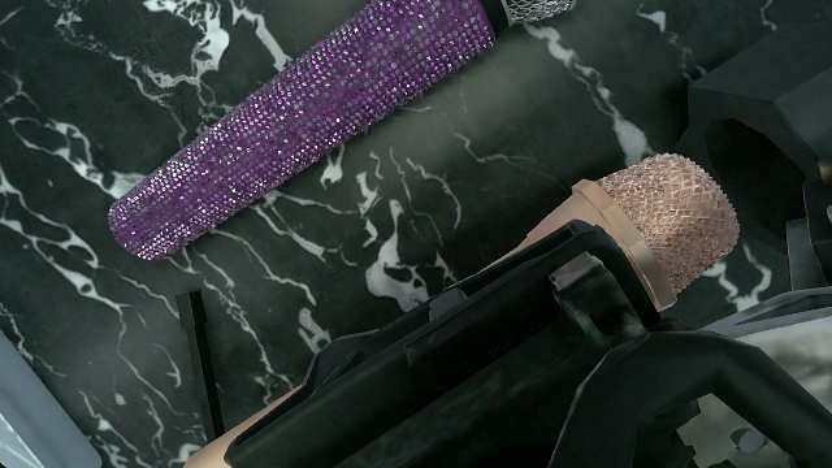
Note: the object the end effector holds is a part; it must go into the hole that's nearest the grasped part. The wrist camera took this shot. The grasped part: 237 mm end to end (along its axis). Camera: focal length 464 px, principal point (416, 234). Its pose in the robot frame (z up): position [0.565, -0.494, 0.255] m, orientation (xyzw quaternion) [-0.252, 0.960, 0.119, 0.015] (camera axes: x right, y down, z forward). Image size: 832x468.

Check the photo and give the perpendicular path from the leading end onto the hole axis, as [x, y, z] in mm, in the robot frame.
[-7.6, 3.9, -6.6]
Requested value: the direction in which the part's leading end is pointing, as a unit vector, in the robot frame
[-0.45, -0.89, -0.01]
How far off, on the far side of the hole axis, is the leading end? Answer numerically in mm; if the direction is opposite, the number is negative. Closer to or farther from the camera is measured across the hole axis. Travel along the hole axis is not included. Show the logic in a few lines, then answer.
Leading end at (708, 192), hole at (758, 182)
Gap along the axis ≈ 17.4 mm
Pushed straight in, it lands at (758, 162)
Its miss has a component of 13.1 px toward the camera
Scale that way ≈ 1.4 px/mm
Offset = 13.1 / 1.4 = 9.4 mm
Final answer: -9.4
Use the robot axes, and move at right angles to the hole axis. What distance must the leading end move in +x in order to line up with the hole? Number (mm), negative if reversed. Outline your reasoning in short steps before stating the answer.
Move down in the image ≈ 5.4 mm, along [-0.82, 0.42, 0.38]
Move away from the camera ≈ 9.4 mm, along [-0.34, 0.17, -0.92]
x: 5.4 × -0.82 + 9.4 × -0.34 = -7.6 mm
Final answer: -7.6
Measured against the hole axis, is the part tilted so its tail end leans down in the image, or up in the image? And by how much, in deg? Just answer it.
0°
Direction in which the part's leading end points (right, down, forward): [0.82, -0.54, -0.19]
